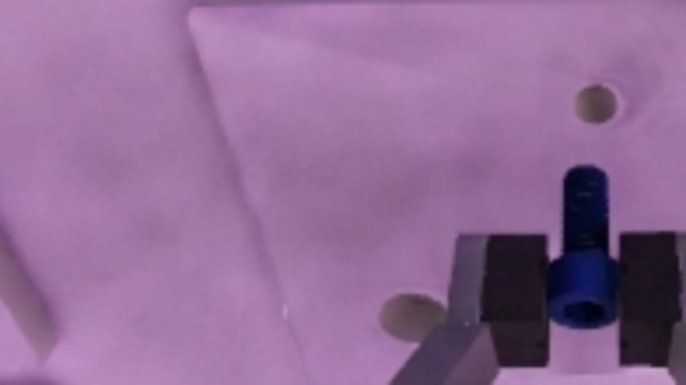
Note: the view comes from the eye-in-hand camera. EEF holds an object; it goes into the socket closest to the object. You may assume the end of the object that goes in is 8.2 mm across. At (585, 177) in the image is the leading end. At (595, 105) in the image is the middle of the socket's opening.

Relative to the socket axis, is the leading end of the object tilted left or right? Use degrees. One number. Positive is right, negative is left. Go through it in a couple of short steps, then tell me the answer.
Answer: Leading end at (585, 177)
20 mm back along its center line: (583, 271)
If it were straight, that would be at (590, 249)
The difference has a component of 8.8 px left
At about 6.11 px/mm, that's 8.8 / 6.11 = 1.4 mm
Its tail end leans asin(1.4 / 20) = 4° that way, so its leading end points right
=> 4

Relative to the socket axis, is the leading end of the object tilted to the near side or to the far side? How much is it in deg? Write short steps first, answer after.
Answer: If it were straight, the object would be seen about 36° from end-on
It's seen about 51° from end-on
Its tail end leans 51 - 36 = 15° to the far side, so its leading end points to the near side
=> 15 degrees to the near side
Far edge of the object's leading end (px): (587, 191)
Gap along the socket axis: 23.6 mm
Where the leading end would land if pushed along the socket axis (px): (580, 109)
